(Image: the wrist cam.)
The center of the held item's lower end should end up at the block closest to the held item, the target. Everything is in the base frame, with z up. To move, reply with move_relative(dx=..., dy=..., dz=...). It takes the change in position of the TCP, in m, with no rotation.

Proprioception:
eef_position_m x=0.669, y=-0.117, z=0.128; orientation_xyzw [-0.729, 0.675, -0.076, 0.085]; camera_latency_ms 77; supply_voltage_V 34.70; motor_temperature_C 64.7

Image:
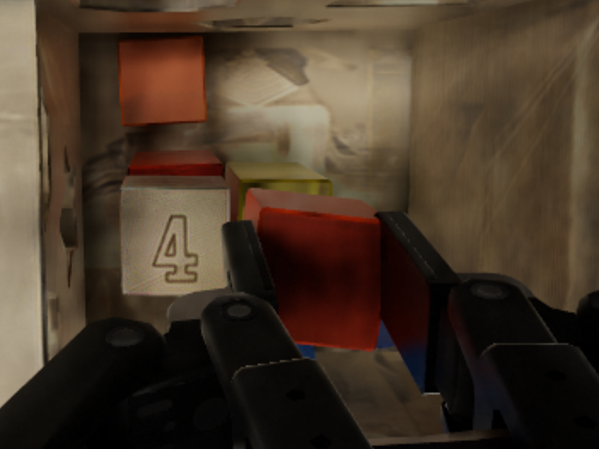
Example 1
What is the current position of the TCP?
x=0.669, y=-0.117, z=0.128
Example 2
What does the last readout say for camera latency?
77 ms
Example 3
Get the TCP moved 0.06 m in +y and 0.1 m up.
move_relative(dx=0.000, dy=0.060, dz=0.100)
